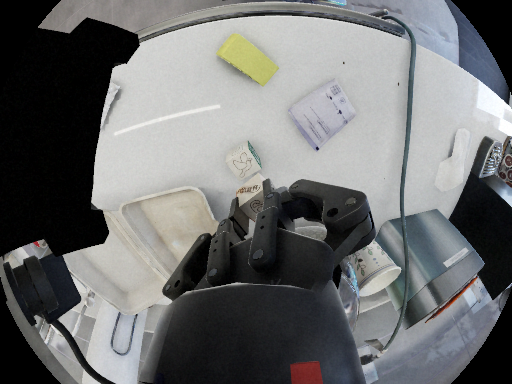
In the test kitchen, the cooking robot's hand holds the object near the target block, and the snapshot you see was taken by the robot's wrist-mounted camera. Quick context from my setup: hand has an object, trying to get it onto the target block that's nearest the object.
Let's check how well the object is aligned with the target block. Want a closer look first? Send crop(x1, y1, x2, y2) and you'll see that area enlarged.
crop(200, 130, 300, 230)
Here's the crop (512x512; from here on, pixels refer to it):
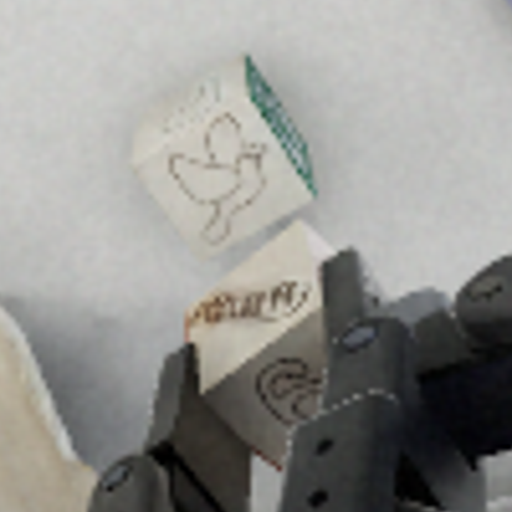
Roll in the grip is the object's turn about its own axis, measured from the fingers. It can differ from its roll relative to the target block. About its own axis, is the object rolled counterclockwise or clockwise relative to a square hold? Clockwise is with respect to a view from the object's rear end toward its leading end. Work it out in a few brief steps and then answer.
Across its leading end, its midline runs from (230, 349) to (345, 261)
Square in the fingers, that would run from (223, 343) to (352, 269)
So it's rolled about 8° counterclockwise
=> Counterclockwise
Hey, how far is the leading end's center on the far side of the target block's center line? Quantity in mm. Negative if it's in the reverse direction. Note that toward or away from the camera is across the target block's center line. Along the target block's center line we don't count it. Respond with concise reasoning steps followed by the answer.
Leading end at (286, 306), target block at (224, 182)
Gap along the axis ≈ 28.8 mm
Pushed straight on, it lands at (276, 238)
Its miss has a component of 61.9 px away from the camera
Scale that way ≈ 3.98 px/mm
Offset = 61.9 / 3.98 = 15.6 mm
=> 15.6
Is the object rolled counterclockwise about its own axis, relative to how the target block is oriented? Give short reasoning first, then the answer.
Across its leading end, its midline runs from (230, 349) to (345, 261)
Matched to the target block, that would run from (222, 341) to (353, 271)
So it's rolled about 10° counterclockwise
=> Yes
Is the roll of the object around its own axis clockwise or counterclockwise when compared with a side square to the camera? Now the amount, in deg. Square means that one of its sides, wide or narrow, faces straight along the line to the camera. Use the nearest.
31° counterclockwise
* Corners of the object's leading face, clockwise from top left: (182, 309), (299, 216), (388, 304), (275, 386)
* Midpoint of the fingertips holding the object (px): (288, 346)
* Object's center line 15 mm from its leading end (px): (296, 352)
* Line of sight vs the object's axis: 36°
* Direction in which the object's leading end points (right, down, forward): [-0.12, -0.59, 0.80]
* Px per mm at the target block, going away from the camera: 4.1
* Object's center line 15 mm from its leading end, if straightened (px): (293, 349)
